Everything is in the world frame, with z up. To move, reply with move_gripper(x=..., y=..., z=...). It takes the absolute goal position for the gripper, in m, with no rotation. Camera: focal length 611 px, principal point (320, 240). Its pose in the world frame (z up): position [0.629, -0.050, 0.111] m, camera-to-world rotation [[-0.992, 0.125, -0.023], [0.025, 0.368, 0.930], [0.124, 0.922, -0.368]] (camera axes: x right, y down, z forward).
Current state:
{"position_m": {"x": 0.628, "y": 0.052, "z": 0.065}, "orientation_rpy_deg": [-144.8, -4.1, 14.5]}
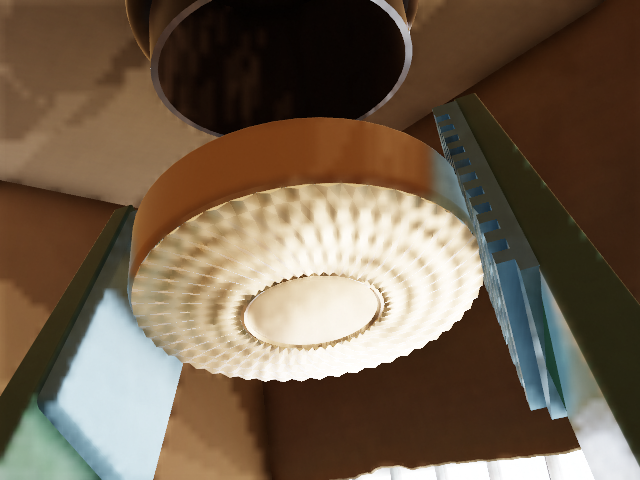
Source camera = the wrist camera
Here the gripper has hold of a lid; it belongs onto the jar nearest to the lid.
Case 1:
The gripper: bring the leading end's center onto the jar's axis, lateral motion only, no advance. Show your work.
Now at {"x": 0.628, "y": 0.052, "z": 0.065}
Move by {"x": 0.000, "y": -0.003, "z": 0.000}
x: 0.628 + 0.000 = 0.628
y: 0.052 - 0.003 = 0.049
z: 0.065 + 0.000 = 0.065
Final answer: move_gripper(x=0.628, y=0.049, z=0.065)
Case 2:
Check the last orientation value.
[-144.8, -4.1, 14.5]
